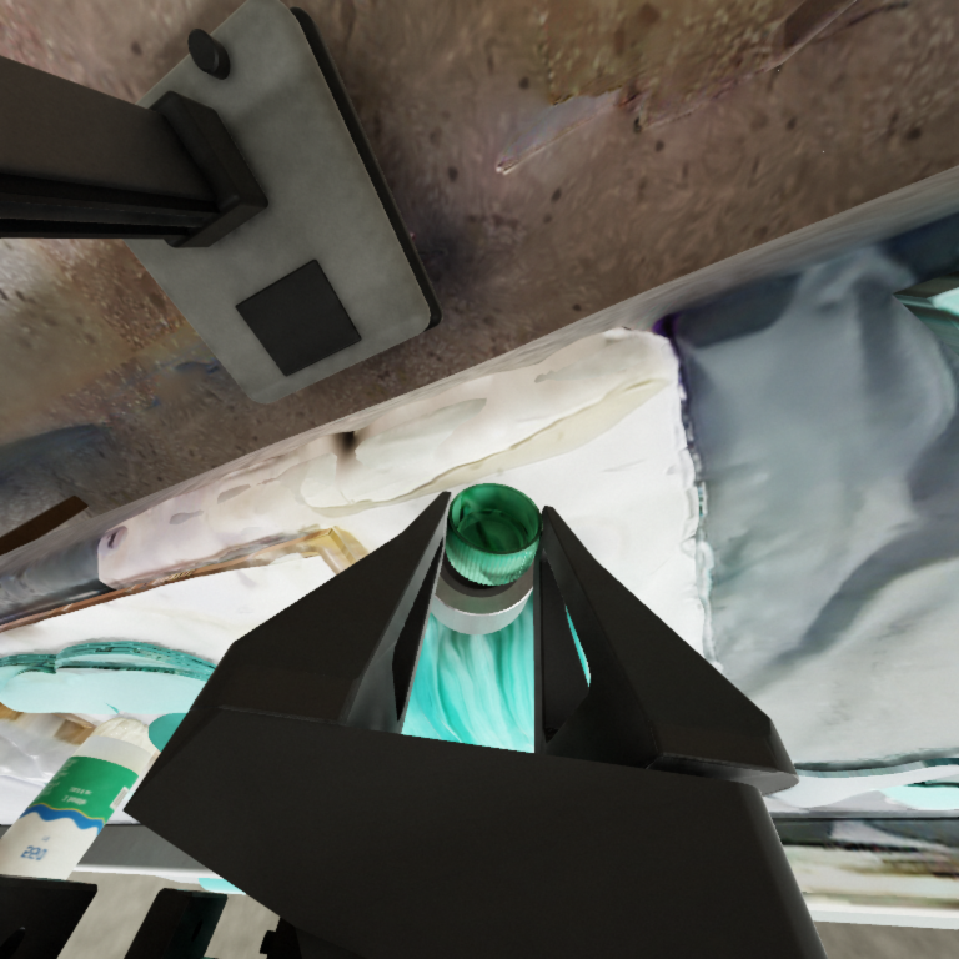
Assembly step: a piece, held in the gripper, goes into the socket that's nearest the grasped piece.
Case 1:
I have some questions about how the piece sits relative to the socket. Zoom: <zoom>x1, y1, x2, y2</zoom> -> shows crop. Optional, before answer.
<zoom>350, 460, 580, 690</zoom>
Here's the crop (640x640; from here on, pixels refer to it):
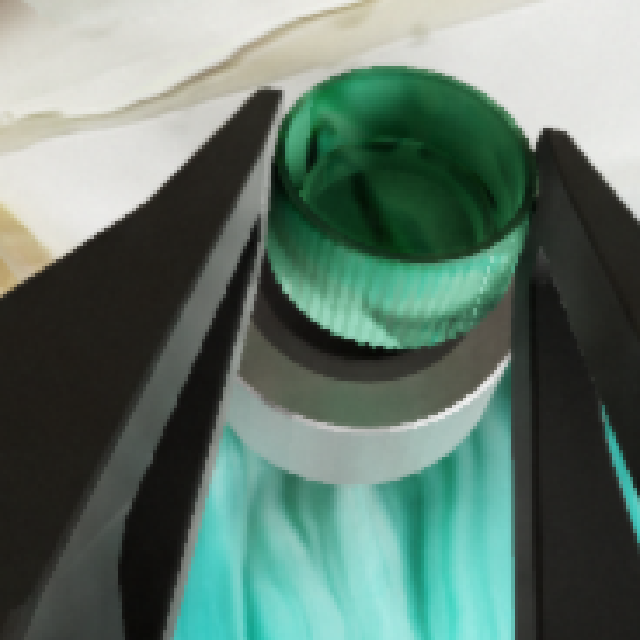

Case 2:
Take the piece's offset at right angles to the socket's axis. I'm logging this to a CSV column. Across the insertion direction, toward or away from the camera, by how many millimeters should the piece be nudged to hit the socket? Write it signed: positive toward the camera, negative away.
-11.9

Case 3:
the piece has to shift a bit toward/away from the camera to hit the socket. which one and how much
away, 11.9 mm

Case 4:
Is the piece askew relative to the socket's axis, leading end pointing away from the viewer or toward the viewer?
toward

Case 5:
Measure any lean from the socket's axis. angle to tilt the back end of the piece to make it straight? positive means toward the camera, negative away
+9°

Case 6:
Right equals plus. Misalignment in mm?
3.3 mm

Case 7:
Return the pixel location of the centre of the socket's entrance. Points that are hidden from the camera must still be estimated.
(362, 258)

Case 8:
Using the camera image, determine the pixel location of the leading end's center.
(389, 243)

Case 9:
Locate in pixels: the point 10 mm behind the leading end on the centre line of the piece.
(399, 193)

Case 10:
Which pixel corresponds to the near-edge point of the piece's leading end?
(370, 351)

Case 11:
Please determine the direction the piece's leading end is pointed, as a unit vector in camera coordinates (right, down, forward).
[-0.11, 0.74, 0.67]

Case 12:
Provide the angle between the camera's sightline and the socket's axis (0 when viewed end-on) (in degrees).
27

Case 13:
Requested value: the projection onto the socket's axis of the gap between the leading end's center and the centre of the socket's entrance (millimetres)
28.3

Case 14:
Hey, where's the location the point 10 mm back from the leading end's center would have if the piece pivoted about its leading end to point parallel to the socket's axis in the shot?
(397, 203)

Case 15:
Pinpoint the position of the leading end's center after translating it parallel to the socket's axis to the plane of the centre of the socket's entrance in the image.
(370, 332)
